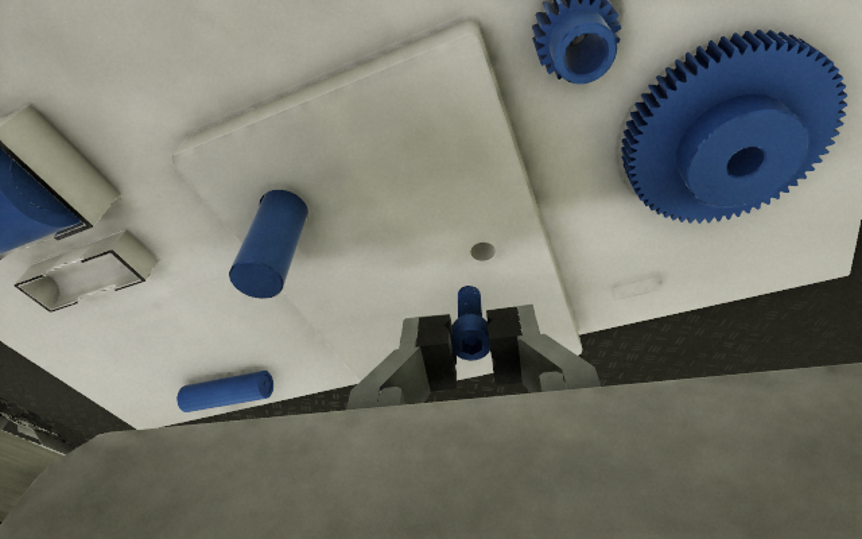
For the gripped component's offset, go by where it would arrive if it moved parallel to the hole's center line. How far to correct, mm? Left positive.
-6 mm

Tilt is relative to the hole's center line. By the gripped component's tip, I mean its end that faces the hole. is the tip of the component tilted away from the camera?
yes

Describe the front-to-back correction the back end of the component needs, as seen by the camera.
Leaning away from the camera

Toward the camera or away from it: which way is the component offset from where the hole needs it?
Away

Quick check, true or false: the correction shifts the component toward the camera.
True

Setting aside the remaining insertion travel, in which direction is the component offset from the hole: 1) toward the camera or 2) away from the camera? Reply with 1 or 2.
2
